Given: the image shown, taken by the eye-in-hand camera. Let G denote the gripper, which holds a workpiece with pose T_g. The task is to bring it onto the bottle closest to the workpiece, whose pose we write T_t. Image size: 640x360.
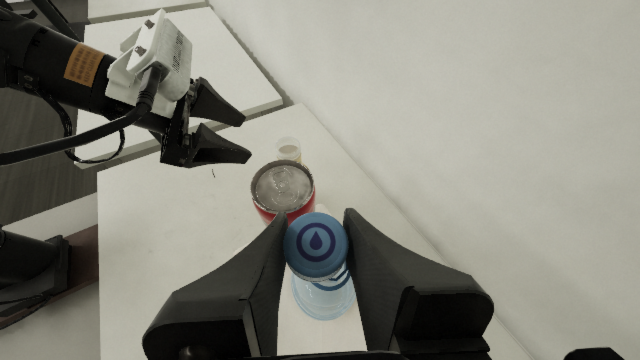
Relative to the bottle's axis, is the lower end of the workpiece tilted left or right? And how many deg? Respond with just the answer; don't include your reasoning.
0°
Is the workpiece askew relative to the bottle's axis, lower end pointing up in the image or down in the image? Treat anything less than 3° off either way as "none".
none
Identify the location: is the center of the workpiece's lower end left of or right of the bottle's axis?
left
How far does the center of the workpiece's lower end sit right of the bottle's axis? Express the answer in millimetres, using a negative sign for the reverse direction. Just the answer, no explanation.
-9.1
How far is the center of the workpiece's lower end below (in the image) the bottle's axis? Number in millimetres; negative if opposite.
1.5
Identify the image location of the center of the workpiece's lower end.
(315, 249)
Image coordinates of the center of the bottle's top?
(329, 260)
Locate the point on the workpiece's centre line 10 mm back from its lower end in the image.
(315, 243)
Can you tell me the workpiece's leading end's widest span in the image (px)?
62
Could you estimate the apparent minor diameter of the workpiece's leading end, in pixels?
61
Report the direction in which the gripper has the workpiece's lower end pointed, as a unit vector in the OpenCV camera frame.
[-0.03, 0.55, 0.83]
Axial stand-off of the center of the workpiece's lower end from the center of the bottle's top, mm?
Can't tell exactly when looking along the axis: probably 23 to 38 mm. A look from the side would help.
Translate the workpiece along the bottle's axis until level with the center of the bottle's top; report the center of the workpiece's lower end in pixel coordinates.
(315, 262)
